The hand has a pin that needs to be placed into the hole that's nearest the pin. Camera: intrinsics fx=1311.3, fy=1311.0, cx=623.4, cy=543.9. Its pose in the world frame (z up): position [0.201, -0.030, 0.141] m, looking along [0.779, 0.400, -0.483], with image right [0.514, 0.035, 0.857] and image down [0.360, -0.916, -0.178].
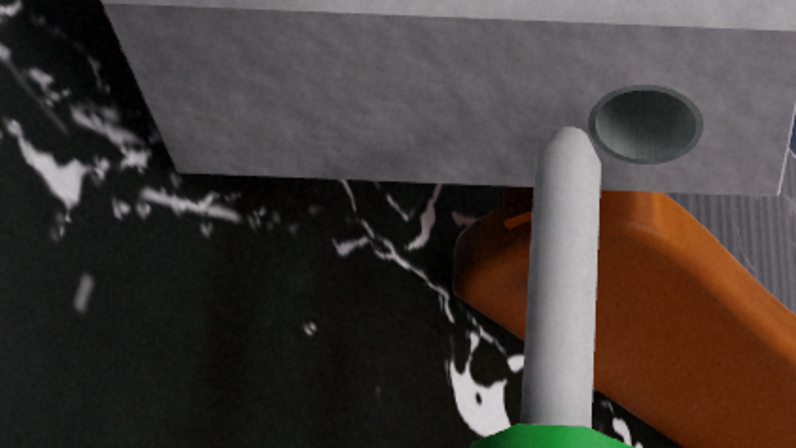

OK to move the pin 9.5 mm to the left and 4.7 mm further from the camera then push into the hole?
No. That move goes the wrong way. Tilt the pin's rear end 5° nearer to the camera, pivoting on its leading end. Move the pin 9.5 mm to the right and 4.7 mm further from the camera. Then guide it straight in.
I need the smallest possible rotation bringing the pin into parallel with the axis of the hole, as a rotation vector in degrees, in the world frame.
[-2, 0, -4]
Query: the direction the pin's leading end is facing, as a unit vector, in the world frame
[-0.07, 1.00, 0.03]
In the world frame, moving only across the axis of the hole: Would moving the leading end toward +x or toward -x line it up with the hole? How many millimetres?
9.1 mm +x
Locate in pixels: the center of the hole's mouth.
[645, 126]
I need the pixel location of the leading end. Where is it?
[569, 136]
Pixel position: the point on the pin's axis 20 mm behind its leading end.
[562, 280]
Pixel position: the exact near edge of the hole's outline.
[648, 90]
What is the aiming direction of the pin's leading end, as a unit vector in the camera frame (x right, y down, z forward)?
[0.03, -0.95, 0.33]
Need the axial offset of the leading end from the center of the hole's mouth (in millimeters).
6.5
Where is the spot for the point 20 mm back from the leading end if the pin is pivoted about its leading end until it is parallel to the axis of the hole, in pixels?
[560, 272]
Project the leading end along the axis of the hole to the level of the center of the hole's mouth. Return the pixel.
[571, 95]
